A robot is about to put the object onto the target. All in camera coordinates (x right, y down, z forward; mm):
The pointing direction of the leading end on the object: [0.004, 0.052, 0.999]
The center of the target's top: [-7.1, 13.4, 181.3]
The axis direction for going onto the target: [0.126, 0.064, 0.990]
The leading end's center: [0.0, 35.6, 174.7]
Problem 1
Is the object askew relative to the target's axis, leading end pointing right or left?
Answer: left

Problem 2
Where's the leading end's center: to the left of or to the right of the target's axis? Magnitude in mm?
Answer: right, 7.7 mm

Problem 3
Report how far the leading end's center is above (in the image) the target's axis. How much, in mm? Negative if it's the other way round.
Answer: -22.5

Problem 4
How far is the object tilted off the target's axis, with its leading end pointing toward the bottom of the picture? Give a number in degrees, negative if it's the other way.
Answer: -1
